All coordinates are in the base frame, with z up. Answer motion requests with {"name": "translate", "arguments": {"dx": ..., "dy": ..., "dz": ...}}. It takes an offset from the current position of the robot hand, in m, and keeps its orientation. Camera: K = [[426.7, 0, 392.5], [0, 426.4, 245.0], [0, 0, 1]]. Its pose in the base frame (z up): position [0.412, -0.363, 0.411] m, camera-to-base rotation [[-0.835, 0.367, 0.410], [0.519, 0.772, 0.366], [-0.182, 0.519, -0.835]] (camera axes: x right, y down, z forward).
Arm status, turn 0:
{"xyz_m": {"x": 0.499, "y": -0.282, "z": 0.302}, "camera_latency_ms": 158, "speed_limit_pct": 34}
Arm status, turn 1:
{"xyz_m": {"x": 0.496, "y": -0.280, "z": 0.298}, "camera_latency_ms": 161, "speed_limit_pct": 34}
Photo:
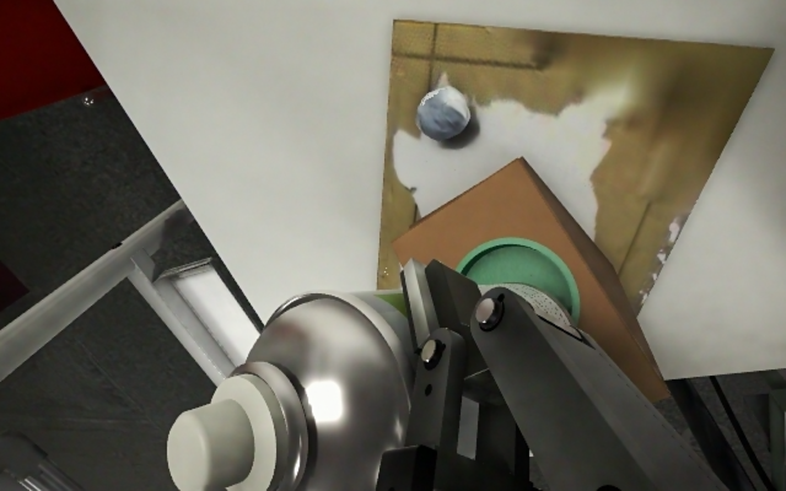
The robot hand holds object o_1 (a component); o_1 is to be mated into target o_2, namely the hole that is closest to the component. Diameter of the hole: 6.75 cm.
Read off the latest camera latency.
161 ms

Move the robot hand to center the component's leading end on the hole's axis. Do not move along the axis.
{"name": "translate", "arguments": {"dx": -0.002, "dy": -0.017, "dz": -0.015}}

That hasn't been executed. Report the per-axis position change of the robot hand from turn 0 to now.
{"x": -0.003, "y": 0.002, "z": -0.004}

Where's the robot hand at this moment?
{"x": 0.496, "y": -0.280, "z": 0.298}
